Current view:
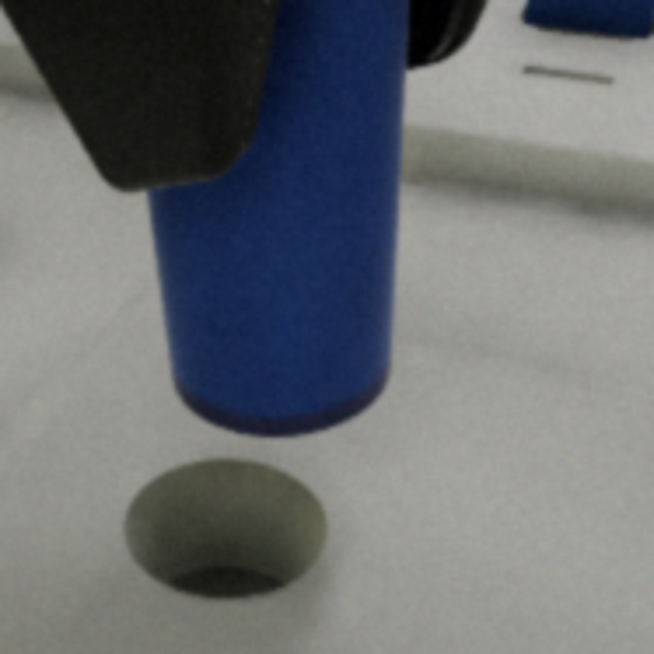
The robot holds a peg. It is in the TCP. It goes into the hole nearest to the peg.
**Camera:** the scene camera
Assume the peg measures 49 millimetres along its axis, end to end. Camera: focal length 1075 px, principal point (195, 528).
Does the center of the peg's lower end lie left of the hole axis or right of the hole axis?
Right
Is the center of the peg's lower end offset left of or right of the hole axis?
Right
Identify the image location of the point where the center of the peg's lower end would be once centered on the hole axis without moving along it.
(226, 372)
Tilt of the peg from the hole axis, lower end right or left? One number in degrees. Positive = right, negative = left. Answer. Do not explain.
4.0
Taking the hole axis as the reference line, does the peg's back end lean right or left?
Left
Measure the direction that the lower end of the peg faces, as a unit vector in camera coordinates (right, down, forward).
[0.09, 0.68, 0.72]
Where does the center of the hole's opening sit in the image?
(225, 523)
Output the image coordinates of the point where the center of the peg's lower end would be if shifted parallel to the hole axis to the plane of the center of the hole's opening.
(273, 520)
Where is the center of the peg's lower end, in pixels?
(280, 369)
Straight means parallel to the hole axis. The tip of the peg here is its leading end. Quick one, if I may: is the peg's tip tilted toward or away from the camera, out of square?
Away
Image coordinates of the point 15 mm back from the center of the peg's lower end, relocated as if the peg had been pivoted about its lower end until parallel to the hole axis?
(289, 176)
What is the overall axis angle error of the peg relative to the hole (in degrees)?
5.3
